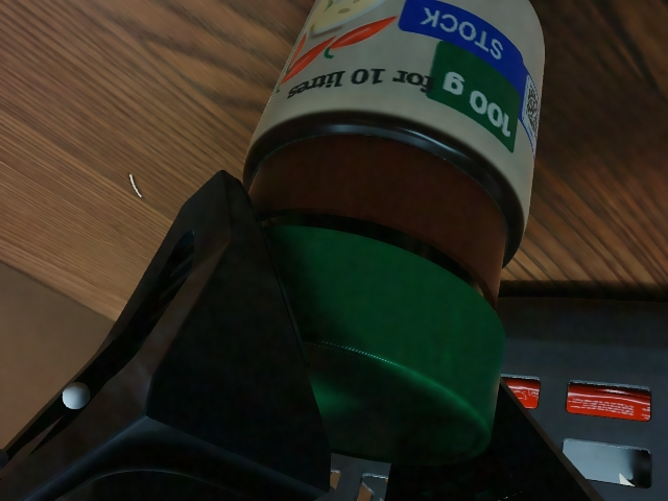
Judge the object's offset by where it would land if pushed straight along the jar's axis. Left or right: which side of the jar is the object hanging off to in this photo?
left

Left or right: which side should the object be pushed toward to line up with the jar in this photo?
right

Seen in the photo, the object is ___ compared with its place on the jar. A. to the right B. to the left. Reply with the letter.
B

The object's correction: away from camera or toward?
Toward the camera.

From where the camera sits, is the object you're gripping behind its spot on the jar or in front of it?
Behind
